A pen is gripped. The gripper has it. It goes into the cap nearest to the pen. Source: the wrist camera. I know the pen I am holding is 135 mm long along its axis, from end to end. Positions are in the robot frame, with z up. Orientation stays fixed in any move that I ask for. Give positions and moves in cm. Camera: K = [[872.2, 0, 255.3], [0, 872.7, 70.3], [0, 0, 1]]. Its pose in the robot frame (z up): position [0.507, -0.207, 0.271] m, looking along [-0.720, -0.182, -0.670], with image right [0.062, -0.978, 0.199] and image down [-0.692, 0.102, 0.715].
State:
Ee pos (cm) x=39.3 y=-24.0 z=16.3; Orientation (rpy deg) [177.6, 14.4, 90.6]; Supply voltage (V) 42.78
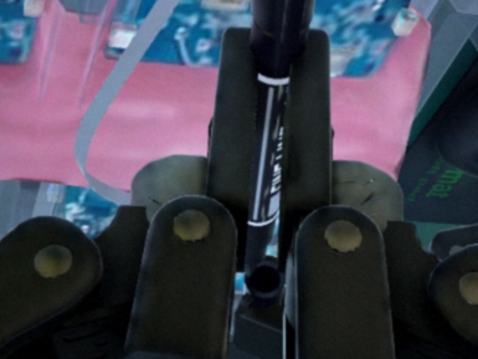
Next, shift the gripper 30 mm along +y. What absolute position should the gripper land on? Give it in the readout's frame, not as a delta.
x=39.3 y=-21.0 z=16.3
